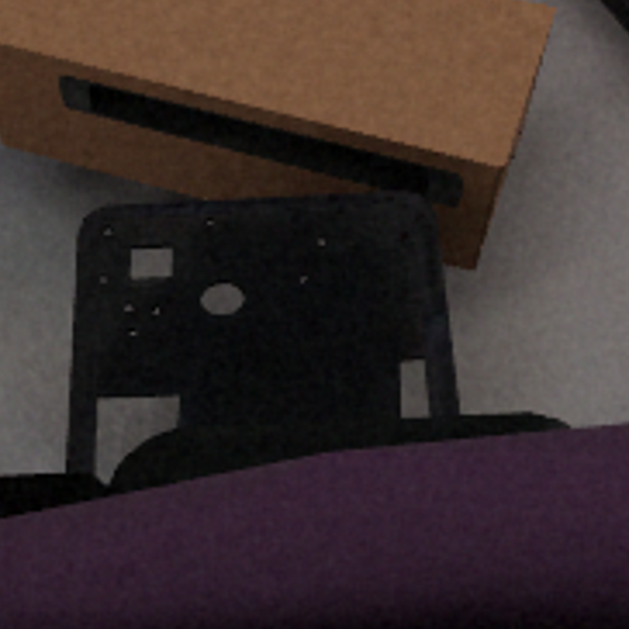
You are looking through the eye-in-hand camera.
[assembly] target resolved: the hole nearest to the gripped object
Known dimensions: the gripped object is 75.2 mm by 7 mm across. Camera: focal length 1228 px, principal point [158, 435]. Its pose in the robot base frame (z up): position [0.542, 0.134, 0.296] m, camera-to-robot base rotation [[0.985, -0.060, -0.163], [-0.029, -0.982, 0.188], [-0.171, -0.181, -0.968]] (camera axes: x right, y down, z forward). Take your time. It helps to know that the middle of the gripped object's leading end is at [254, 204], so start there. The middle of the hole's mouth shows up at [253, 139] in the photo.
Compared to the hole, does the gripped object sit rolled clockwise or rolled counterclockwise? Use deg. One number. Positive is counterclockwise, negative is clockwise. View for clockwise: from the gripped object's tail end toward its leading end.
1

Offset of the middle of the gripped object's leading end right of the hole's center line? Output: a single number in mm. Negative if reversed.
5.6

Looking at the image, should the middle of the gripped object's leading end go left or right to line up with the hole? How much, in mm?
5.6 mm left

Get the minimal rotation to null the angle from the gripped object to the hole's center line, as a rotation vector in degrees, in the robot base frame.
[1, -6, -20]

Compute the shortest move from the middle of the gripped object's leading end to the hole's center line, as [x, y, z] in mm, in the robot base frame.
[-5.3, 2.1, 0.2]

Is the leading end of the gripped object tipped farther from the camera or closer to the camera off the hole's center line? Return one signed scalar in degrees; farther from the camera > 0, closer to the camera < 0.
9

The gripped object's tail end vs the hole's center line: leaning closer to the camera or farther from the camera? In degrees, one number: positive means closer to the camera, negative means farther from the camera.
9

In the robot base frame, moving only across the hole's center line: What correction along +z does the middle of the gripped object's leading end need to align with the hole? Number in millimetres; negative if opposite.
0.2

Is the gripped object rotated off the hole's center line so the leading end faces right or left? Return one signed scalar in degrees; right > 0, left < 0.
-19
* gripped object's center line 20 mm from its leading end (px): [256, 281]
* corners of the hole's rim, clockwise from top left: [86, 82], [431, 169], [426, 197], [92, 112]
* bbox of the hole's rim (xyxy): [86, 82, 431, 197]
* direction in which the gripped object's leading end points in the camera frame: [0.01, -0.89, 0.46]
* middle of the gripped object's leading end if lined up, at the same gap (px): [229, 196]
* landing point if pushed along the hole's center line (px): [278, 146]
